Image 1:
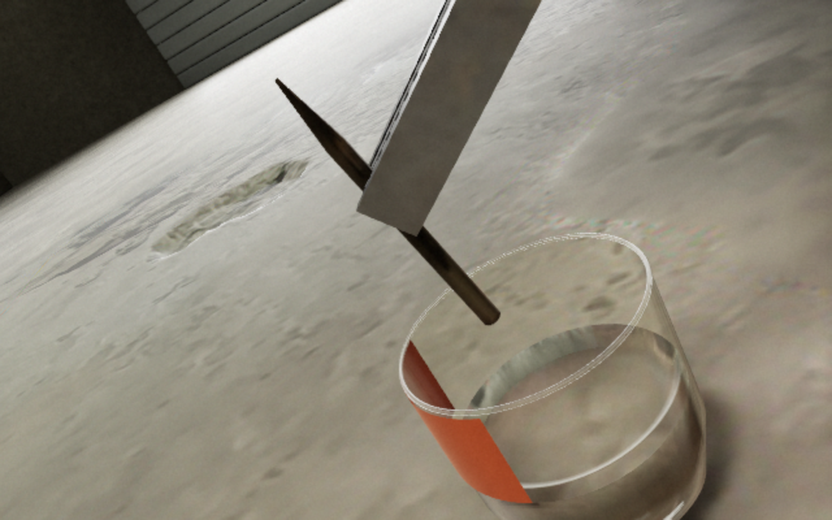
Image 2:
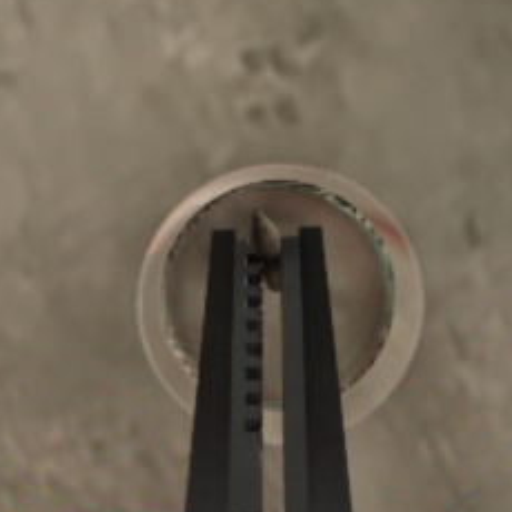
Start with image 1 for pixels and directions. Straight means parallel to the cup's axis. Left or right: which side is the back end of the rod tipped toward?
Left

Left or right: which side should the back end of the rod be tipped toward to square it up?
Right

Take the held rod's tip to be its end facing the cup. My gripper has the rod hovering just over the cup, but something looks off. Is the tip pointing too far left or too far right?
Too far right.

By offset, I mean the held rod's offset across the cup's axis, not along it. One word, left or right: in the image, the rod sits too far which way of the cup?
left

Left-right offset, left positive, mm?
5.0 mm
